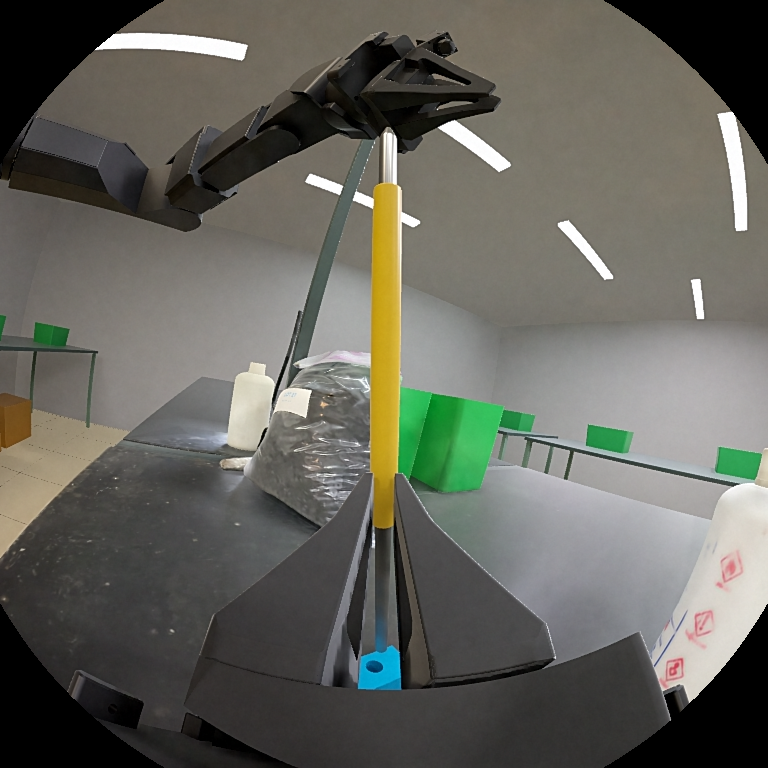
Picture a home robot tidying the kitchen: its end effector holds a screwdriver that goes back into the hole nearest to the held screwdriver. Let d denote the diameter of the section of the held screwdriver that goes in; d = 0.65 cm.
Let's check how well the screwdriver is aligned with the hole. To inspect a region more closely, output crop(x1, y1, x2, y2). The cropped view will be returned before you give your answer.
crop(330, 600, 430, 700)
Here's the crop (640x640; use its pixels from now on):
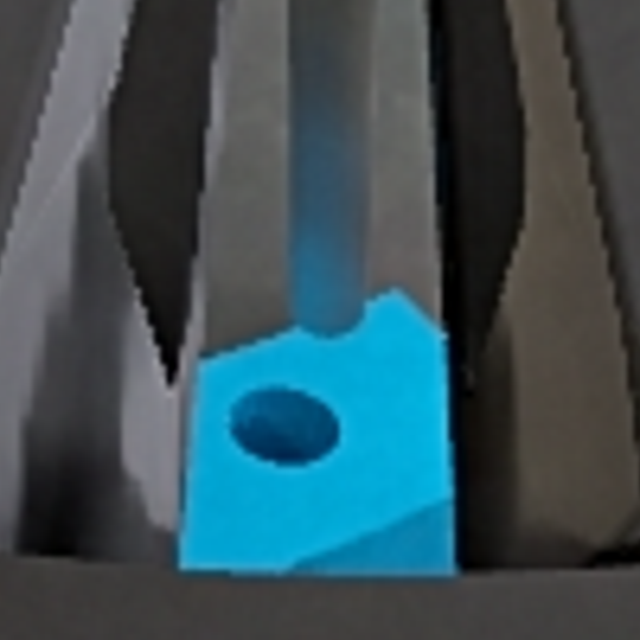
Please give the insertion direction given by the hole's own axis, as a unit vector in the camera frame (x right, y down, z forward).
[-0.18, 0.98, -0.02]
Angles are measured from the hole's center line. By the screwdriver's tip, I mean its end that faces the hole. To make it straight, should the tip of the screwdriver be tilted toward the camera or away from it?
The tip should be tilted 10° toward the camera.
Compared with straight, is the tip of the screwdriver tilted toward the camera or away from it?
The tip is tilted 10° away from the camera.
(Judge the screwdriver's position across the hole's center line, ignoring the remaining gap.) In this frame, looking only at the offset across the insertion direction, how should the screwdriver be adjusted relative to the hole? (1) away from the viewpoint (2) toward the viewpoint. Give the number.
1
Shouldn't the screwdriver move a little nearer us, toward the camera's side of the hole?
No
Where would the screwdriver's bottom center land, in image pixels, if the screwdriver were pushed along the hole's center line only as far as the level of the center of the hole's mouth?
[289, 438]
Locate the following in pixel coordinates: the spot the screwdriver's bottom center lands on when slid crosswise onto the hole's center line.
[322, 300]
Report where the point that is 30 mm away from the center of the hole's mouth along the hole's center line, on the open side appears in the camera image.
[341, 236]
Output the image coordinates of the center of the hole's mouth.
[284, 425]
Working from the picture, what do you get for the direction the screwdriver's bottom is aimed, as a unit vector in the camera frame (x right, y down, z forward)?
[-0.01, 0.99, 0.13]
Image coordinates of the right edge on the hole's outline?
[340, 439]
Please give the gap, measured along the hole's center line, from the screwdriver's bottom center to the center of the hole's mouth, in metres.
0.0206
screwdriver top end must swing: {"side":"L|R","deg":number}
{"side":"R","deg":8}
